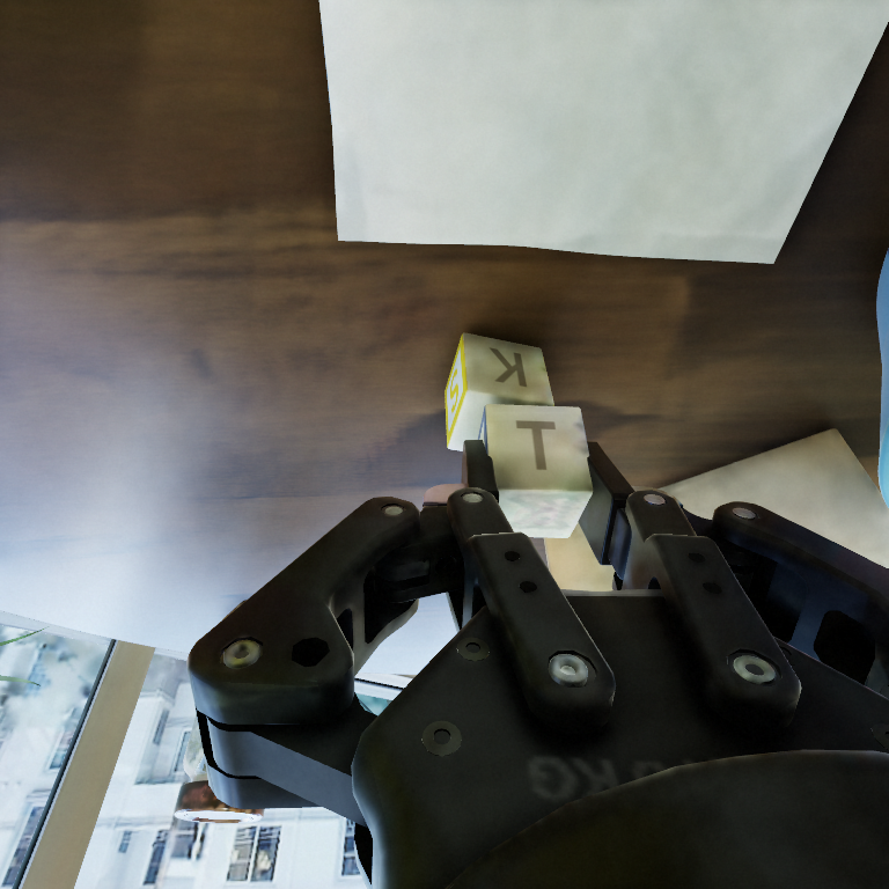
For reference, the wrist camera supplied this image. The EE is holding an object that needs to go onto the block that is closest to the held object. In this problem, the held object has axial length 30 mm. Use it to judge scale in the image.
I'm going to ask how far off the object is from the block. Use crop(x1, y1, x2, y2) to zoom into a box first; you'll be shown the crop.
crop(390, 320, 670, 600)
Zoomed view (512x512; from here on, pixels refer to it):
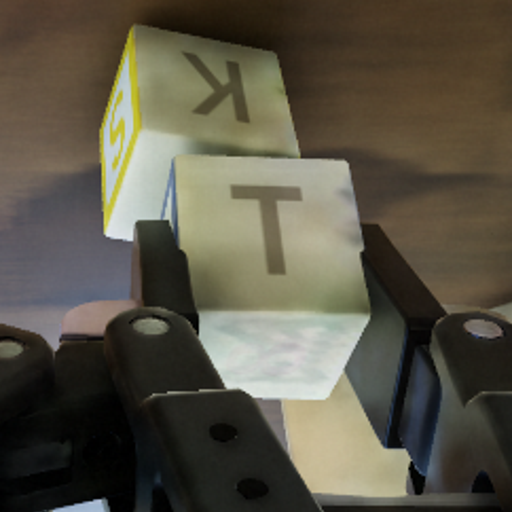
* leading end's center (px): (244, 208)
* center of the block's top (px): (198, 200)
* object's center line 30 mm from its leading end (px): (261, 356)
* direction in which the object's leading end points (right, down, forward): [-0.01, -0.81, 0.58]
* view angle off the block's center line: 47°
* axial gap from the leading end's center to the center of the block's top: 1.8 mm
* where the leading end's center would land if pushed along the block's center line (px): (243, 200)
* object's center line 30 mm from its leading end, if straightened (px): (264, 345)
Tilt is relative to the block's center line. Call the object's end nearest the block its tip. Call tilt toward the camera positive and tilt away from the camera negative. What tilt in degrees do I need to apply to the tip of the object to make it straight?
-6°
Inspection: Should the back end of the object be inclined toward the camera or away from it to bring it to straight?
The back end should be inclined 6° toward the camera.
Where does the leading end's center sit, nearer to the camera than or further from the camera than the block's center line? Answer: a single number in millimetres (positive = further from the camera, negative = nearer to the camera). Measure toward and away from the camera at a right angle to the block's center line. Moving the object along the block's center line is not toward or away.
1.6
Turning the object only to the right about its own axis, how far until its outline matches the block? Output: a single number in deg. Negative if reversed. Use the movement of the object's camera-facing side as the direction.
9
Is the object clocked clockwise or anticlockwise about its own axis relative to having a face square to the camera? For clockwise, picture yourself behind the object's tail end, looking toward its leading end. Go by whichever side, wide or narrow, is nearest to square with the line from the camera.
clockwise
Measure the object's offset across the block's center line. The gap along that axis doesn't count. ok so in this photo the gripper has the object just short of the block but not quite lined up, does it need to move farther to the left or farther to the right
farther to the left
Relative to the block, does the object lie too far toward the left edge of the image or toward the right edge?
It lies too far toward the right edge.
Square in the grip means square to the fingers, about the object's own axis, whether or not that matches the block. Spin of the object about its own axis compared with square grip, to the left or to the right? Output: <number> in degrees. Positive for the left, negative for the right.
-1
